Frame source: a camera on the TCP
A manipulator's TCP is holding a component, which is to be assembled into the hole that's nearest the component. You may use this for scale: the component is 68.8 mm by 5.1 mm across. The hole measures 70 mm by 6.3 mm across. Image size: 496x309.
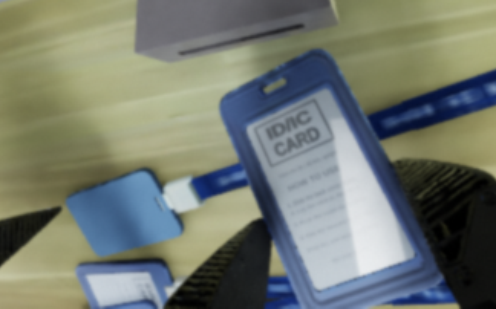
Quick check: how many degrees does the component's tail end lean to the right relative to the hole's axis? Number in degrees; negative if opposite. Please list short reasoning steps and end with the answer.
Leading end at [267, 72]
50 mm back along its center line: [312, 165]
If it were straight, that would be at [281, 178]
The difference has a component of 33.8 px to the right
At about 2.08 px/mm, that's 33.8 / 2.08 = 16.2 mm
Its tail end leans asin(16.2 / 50) = 19° that way, so its leading end points to the left
So: 19
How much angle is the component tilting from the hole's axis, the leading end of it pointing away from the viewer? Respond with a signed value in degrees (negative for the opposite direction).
-7
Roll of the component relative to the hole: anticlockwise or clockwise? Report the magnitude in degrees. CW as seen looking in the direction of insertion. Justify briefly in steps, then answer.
Across its leading end, its midline runs from [221, 96] to [317, 46]
Matched to the hole, that would run from [221, 96] to [318, 46]
So it's rolled about 1° anticlockwise
So: anticlockwise, 1°
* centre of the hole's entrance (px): [238, 40]
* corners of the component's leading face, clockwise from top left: [219, 97], [317, 46], [318, 46], [223, 95]
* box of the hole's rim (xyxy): [176, 23, 305, 55]
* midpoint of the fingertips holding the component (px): [329, 188]
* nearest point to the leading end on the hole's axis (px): [240, 69]
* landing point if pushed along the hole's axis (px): [264, 44]
